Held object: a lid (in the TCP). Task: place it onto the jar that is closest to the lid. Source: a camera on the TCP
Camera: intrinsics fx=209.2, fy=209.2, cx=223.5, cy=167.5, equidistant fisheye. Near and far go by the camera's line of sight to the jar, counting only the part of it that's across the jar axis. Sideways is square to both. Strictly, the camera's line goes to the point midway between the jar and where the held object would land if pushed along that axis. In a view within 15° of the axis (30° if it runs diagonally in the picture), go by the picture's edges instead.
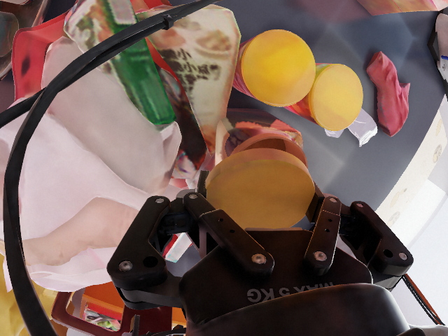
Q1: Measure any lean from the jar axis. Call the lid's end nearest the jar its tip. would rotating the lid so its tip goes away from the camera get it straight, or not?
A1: yes

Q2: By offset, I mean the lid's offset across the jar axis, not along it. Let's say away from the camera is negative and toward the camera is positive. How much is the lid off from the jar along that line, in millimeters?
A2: +10.2 mm

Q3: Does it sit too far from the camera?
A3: No.

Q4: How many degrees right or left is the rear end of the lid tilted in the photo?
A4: 14° left.

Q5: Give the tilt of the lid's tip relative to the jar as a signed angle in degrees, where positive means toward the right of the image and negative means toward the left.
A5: +14°

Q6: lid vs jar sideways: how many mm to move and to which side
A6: 13.5 mm, right

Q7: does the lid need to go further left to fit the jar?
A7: no
